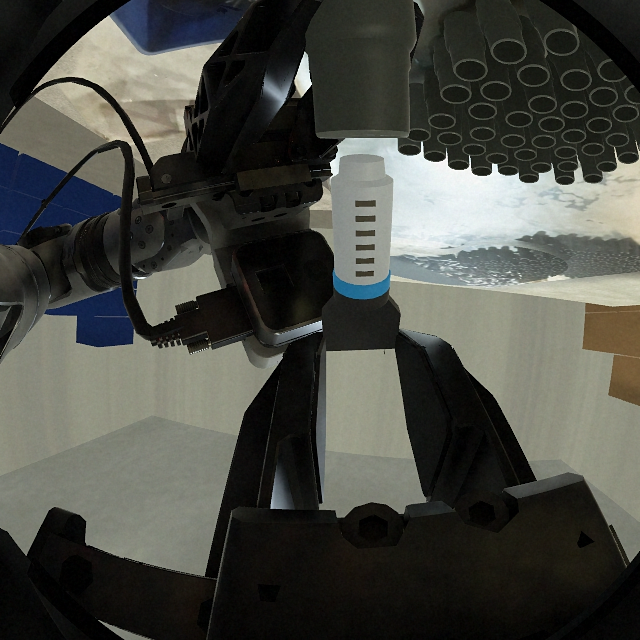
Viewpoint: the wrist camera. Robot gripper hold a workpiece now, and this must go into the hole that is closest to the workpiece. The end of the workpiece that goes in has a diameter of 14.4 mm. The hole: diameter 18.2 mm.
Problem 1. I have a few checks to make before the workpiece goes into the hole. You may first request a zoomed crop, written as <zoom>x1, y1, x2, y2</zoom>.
<zoom>210, 70, 550, 410</zoom>
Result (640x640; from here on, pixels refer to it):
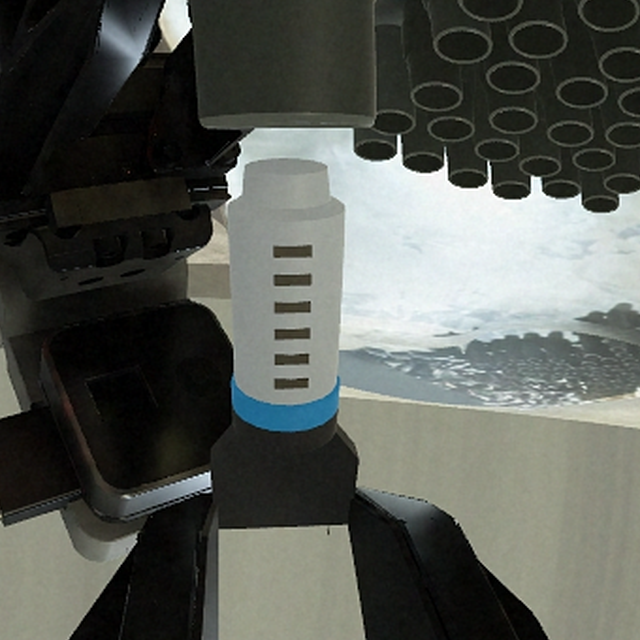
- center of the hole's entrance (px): (287, 124)
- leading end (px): (285, 165)
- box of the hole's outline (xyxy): [210, 122, 365, 128]
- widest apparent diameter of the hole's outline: 155 px
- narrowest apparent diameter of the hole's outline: 5 px
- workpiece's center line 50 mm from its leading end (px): (283, 483)
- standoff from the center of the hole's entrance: 5.1 mm
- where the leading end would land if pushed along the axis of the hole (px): (284, 124)
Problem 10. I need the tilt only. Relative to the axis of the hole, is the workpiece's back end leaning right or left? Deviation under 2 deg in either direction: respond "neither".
neither
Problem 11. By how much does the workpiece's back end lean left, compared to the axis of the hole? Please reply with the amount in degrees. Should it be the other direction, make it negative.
+1
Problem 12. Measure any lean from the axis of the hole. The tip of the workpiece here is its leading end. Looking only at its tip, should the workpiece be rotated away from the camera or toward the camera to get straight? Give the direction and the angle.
Away from the camera, 10°
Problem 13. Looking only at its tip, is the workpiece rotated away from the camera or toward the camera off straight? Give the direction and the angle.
Toward the camera, 10°
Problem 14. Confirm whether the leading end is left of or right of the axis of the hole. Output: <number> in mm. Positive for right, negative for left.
-0.4
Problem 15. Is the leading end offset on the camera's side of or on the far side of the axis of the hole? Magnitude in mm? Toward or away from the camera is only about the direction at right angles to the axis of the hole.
Can't tell exactly from this view: probably between 7.0 mm to the camera's side and 23.0 mm to the far side. I'd look again from closer, or from another side.
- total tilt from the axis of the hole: 10 deg
